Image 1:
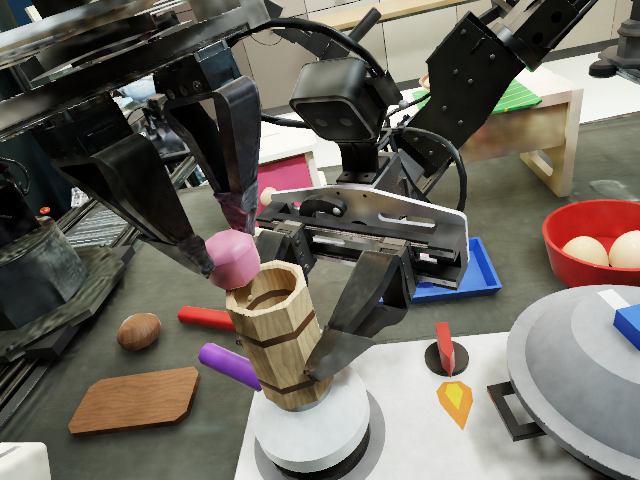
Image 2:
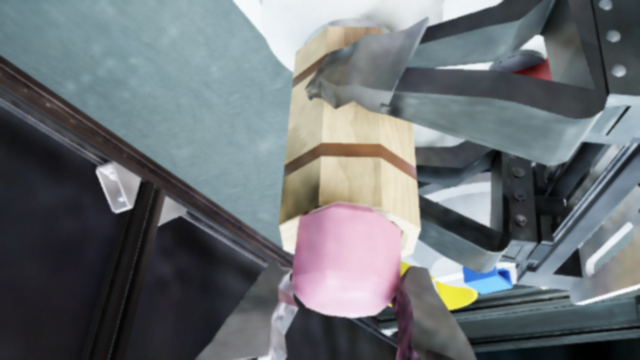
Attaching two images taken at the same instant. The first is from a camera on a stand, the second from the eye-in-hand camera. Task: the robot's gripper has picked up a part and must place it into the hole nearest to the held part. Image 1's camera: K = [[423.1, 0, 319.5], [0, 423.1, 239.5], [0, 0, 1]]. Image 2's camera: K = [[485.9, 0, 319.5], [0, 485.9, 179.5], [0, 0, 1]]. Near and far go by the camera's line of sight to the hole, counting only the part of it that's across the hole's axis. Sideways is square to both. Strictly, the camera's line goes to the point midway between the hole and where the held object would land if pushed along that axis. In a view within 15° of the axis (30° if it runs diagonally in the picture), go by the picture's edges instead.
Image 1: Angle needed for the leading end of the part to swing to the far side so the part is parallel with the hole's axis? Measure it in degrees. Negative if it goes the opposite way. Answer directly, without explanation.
-4
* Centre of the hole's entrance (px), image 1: (265, 286)
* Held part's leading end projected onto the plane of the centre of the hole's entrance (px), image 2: (349, 211)
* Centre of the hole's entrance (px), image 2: (348, 240)
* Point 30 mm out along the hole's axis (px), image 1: (247, 239)
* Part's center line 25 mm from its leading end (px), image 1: (222, 240)
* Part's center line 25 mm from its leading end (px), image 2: (342, 307)

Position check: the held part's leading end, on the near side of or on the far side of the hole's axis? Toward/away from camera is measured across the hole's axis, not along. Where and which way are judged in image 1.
Far side

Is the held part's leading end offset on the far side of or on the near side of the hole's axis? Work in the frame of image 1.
Far side
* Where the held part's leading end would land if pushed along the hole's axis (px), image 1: (239, 279)
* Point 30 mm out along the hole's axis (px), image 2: (347, 338)
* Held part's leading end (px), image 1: (238, 276)
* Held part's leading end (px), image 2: (349, 217)

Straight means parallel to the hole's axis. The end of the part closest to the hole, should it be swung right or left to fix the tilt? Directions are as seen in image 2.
It should be swung left.

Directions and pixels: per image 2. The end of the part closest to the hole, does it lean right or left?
It leans right.

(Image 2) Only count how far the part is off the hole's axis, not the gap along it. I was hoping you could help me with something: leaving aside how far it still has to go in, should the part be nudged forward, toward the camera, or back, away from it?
back

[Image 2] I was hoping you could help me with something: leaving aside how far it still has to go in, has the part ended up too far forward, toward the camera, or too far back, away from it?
forward
